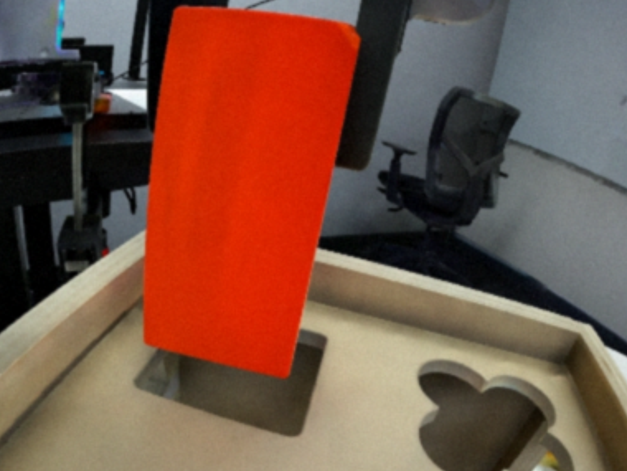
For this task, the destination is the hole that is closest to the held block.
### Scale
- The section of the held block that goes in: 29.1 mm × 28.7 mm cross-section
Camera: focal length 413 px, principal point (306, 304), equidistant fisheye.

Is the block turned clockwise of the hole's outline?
No.

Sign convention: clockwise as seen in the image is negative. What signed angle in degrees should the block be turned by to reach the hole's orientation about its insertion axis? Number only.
-5

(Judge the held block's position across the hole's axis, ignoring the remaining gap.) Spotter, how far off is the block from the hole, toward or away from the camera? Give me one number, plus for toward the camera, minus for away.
-2 mm

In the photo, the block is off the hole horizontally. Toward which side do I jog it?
The right side

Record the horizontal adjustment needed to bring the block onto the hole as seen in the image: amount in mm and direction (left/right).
2 mm right

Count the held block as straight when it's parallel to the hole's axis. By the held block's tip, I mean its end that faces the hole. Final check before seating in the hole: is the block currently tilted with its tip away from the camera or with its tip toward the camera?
It is tilted with its tip 5° toward the camera.

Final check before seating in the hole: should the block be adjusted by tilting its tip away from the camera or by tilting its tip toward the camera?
It should be adjusted by tilting its tip 5° away from the camera.

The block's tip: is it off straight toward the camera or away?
Toward, by 5°.

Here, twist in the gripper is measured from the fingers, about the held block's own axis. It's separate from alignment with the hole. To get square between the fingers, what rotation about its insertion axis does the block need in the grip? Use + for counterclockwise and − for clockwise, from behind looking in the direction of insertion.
-2°

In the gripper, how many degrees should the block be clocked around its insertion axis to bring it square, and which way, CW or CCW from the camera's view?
2° CW
